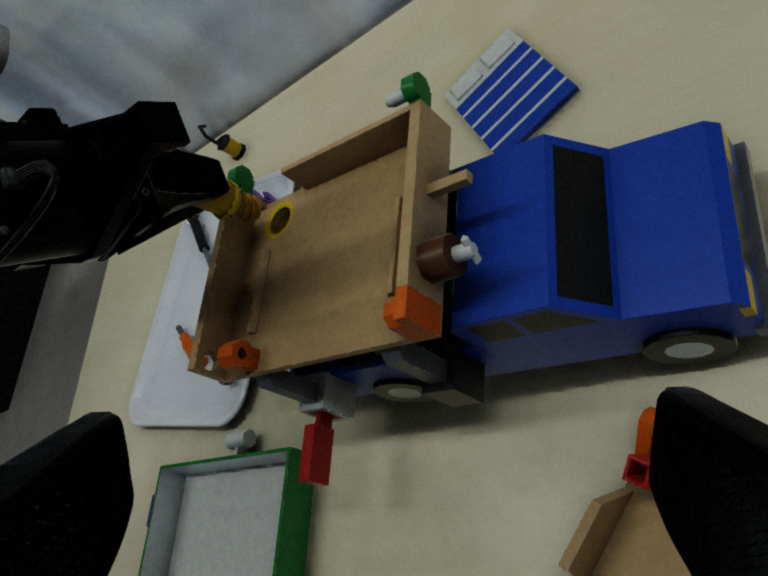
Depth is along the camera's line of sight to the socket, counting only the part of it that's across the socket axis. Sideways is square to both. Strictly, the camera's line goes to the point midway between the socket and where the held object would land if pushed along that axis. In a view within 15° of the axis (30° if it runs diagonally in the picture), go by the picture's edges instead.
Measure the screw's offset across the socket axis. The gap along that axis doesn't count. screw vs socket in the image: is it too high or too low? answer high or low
low
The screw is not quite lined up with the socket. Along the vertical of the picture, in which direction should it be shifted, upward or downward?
Upward
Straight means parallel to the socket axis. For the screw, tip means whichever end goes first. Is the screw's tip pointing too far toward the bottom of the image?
No
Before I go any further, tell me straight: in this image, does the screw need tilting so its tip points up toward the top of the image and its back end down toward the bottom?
No
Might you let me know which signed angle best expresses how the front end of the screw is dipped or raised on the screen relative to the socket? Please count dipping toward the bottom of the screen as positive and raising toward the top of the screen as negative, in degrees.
-8.5°
